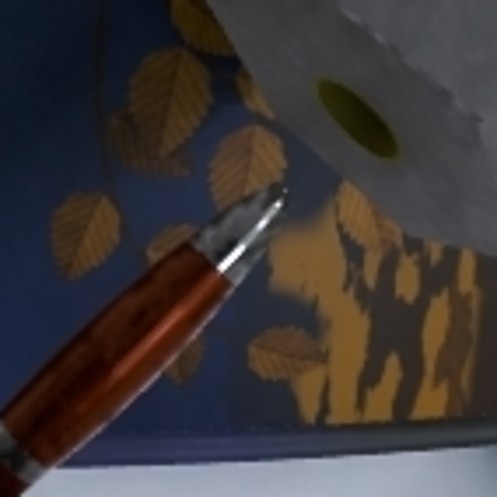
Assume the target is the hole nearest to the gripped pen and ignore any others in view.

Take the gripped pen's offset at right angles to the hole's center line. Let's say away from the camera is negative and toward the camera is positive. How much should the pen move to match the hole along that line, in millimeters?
+5.4 mm

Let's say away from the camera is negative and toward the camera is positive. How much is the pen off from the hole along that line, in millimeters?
-5.4 mm

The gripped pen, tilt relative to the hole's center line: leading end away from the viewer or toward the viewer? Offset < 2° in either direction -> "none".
toward

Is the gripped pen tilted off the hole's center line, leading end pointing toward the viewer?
yes

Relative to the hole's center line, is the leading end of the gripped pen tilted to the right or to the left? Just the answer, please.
right

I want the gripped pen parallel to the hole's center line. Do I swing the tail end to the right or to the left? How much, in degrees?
2.0° right

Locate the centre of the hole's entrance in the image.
(357,120)

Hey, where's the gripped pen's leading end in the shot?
(284,189)

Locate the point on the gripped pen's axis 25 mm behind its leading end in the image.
(162,309)

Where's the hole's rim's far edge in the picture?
(345,132)

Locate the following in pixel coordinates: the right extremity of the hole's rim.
(396,157)

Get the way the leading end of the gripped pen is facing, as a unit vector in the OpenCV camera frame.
[0.70, -0.70, -0.14]

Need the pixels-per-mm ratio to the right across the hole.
7.0

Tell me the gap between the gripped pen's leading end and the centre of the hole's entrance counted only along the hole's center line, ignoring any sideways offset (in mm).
13.7

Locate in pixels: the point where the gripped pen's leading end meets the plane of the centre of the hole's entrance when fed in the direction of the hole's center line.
(345,125)

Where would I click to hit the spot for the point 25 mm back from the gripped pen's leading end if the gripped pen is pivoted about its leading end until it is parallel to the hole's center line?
(166,313)
